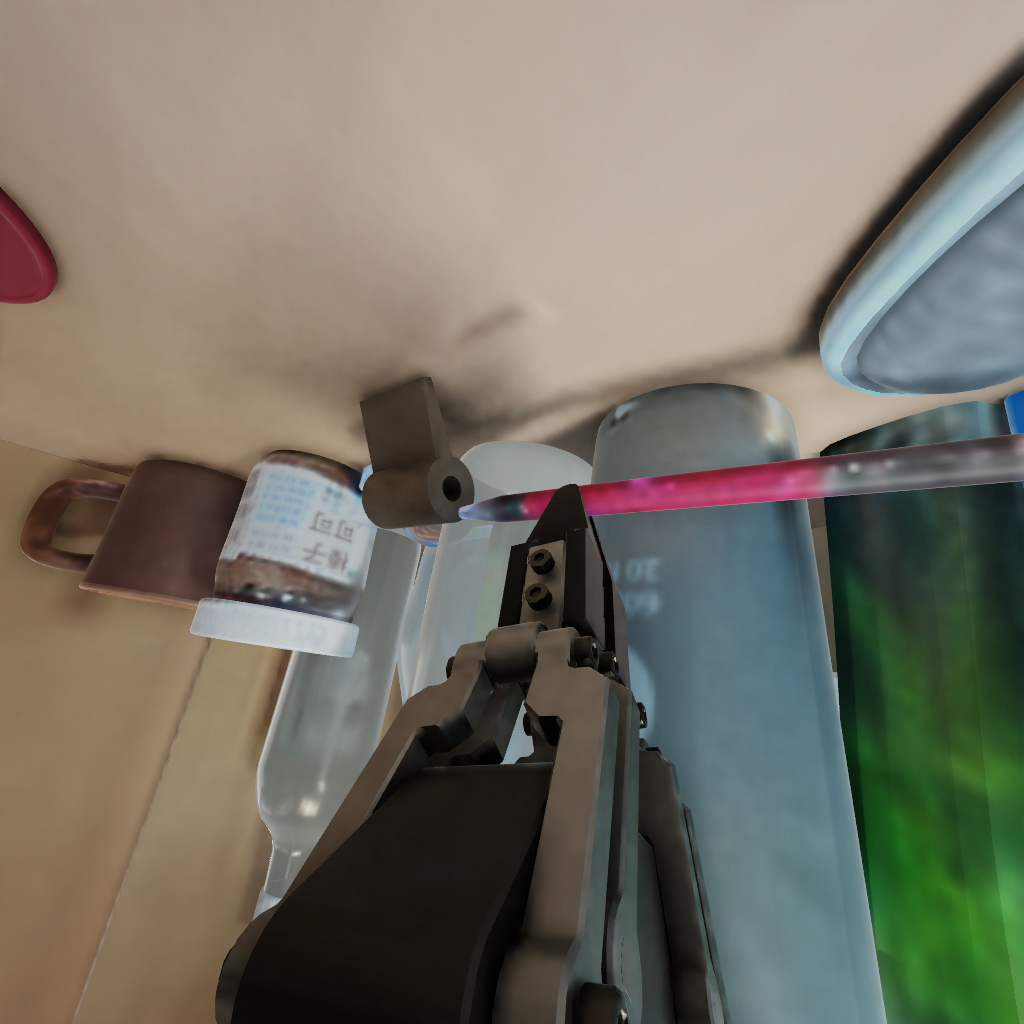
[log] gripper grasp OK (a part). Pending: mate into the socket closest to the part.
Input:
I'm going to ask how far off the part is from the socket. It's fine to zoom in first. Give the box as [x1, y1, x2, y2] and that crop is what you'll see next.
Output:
[420, 460, 540, 580]
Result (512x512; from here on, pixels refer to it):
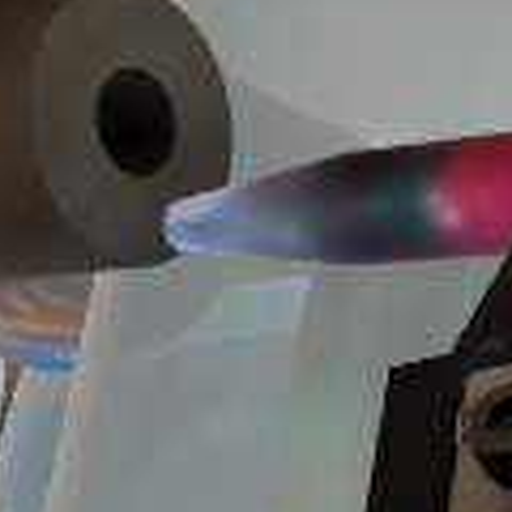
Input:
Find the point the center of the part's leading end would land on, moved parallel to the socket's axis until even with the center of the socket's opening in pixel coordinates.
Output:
(129, 232)
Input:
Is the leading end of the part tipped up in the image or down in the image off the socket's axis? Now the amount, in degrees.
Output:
Up, 1.2 deg
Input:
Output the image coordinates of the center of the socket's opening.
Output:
(136, 122)
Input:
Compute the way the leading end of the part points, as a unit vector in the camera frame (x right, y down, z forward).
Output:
[-0.85, 0.08, 0.53]
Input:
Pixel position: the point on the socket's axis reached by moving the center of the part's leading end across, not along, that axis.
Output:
(187, 113)
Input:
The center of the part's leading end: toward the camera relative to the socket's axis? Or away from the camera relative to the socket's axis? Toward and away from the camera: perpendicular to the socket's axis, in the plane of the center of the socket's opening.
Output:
Toward
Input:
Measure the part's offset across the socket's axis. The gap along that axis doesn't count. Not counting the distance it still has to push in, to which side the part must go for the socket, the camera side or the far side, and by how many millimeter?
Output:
To the far side, 3 mm.
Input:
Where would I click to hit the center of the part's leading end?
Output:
(179, 226)
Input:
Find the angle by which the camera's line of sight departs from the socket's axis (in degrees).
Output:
45.8 deg
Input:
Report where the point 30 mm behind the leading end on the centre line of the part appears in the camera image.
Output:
(477, 196)
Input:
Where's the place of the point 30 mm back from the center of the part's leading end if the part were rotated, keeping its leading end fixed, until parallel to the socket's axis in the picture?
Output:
(457, 192)
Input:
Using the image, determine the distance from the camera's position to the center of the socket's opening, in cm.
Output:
17.7 cm
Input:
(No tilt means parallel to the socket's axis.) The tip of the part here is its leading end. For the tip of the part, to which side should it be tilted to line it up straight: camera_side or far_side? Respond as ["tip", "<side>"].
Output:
["tip", "far_side"]
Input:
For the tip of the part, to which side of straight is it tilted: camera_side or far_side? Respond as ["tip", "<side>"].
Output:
["tip", "camera_side"]
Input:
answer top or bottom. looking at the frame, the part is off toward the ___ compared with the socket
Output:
bottom
